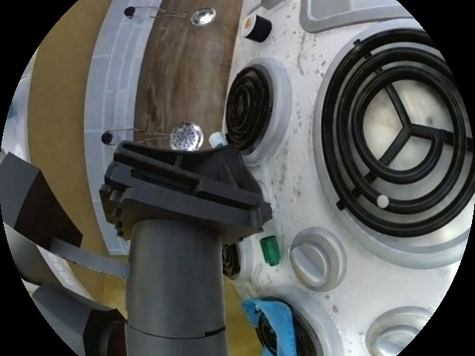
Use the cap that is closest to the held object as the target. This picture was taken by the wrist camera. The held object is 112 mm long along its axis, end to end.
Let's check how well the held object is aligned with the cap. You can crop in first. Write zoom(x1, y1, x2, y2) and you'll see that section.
zoom(220, 170, 320, 270)
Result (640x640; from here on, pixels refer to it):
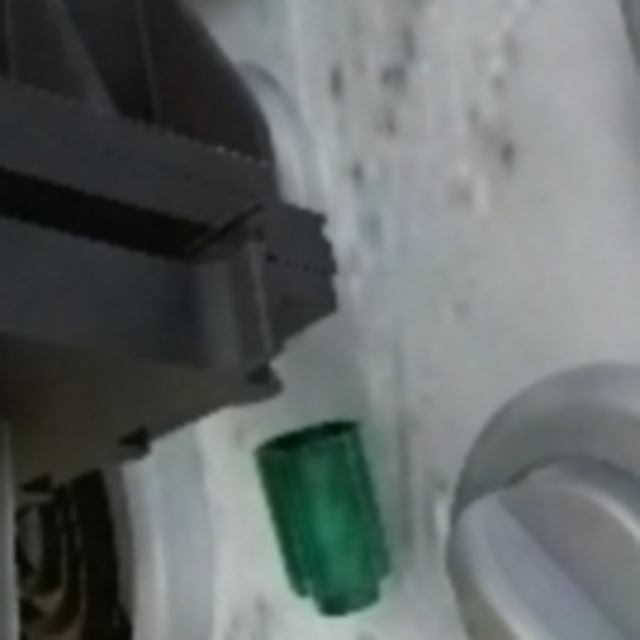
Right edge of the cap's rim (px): [354, 423]
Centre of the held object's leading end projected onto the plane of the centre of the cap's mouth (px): [287, 448]
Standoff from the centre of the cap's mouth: 8 mm

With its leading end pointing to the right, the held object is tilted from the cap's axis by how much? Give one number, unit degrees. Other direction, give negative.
12

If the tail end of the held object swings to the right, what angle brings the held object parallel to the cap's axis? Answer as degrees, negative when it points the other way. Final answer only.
12
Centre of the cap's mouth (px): [307, 435]
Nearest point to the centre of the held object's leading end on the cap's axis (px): [295, 385]
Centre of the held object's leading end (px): [274, 396]
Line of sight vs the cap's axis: 79°
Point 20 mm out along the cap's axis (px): [274, 305]

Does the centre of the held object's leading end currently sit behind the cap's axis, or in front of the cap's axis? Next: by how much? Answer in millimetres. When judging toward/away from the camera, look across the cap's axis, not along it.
Unclear from this view: probably between 11 mm in front and 5 mm behind. I'd look again from closer, or from another side.
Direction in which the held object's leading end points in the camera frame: [0.41, 0.84, -0.36]
